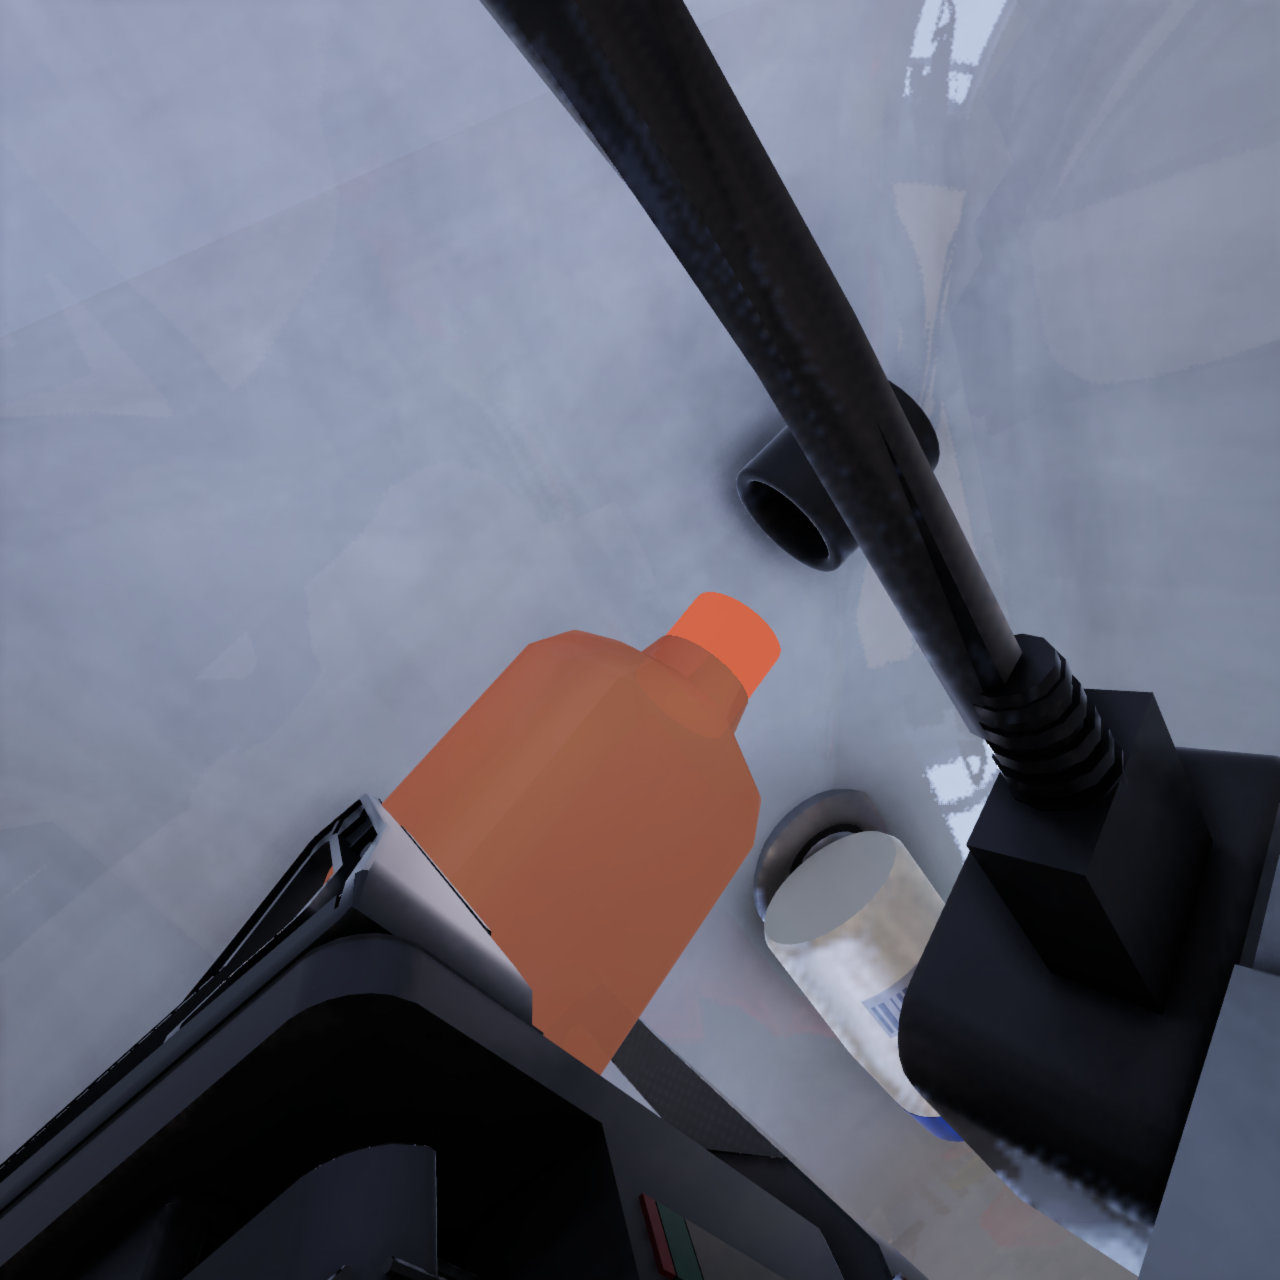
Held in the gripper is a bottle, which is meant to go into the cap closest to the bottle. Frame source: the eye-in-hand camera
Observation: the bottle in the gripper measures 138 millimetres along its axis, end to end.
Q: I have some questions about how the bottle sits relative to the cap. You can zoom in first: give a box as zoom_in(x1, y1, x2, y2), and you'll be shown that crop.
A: zoom_in(330, 300, 940, 910)
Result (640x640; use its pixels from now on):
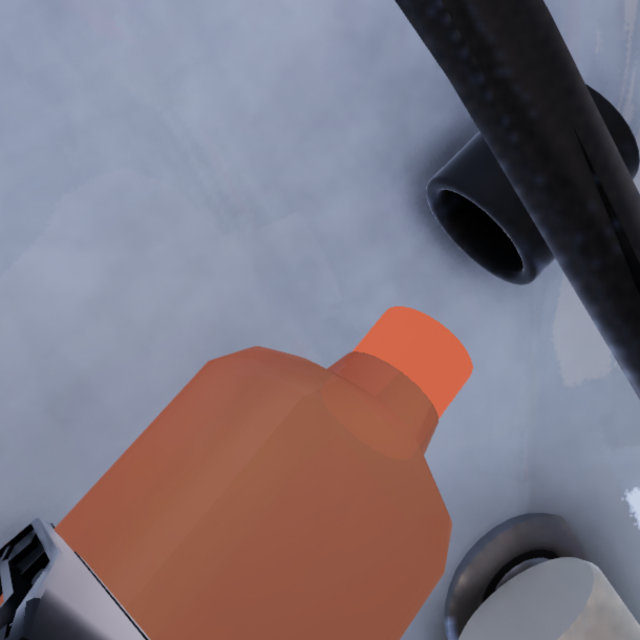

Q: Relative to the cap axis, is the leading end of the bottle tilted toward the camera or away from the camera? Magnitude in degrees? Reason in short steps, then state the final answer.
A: If it were straight, the bottle would be seen about 79° from end-on
It's seen about 64° from end-on
Its rear end leans 79 - 64 = 15° toward the camera, so its leading end points away from the camera
Final answer: Away, 15°

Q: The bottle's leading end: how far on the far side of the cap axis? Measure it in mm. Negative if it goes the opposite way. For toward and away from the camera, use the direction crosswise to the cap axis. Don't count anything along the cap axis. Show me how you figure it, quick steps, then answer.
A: Leading end at (427, 344), cap at (476, 235)
Gap along the axis ≈ 23.6 mm
Pushed straight in, it lands at (501, 268)
Its miss has a component of 6.4 px away from the camera
Scale that way ≈ 1.57 px/mm
Offset = 6.4 / 1.57 = 4.1 mm
Final answer: 4.1

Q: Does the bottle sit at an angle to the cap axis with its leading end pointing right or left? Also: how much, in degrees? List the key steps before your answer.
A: Leading end at (427, 344)
50 mm back along its center line: (282, 528)
If it were straight, that would be at (262, 510)
The difference has a component of 24.2 px right
At about 4.97 px/mm, that's 24.2 / 4.97 = 4.9 mm
Its rear end leans asin(4.9 / 50) = 6° that way, so its leading end points left
Final answer: Left, 6°

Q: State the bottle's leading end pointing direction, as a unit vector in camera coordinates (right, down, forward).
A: [0.60, -0.72, 0.35]
